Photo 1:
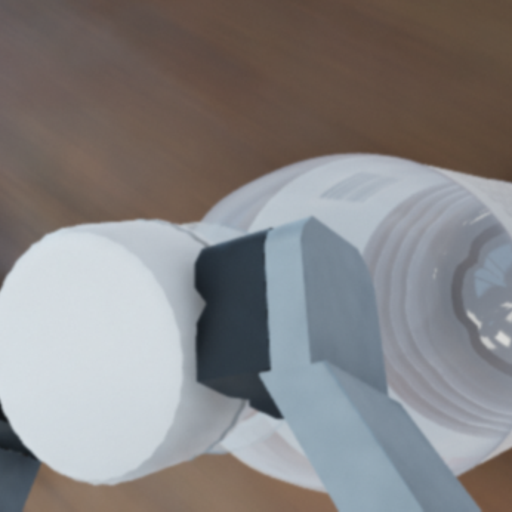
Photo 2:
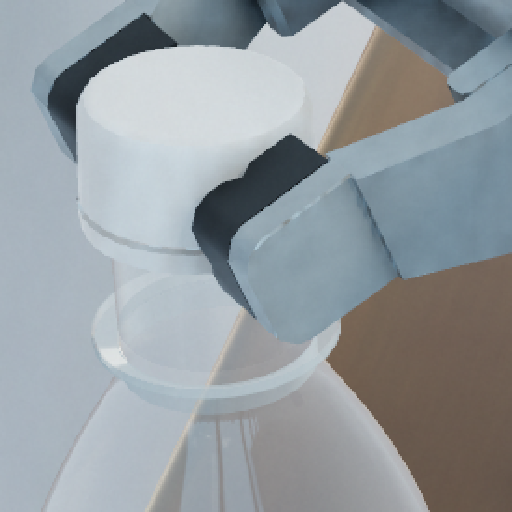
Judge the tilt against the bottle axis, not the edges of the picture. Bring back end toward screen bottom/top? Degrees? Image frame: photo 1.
Toward screen top, 3°
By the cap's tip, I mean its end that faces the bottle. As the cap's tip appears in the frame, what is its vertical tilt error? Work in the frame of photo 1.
Tip tilted up
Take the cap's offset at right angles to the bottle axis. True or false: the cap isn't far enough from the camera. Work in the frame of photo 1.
True
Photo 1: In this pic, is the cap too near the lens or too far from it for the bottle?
Too near
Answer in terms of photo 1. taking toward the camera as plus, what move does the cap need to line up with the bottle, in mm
-2.5 mm
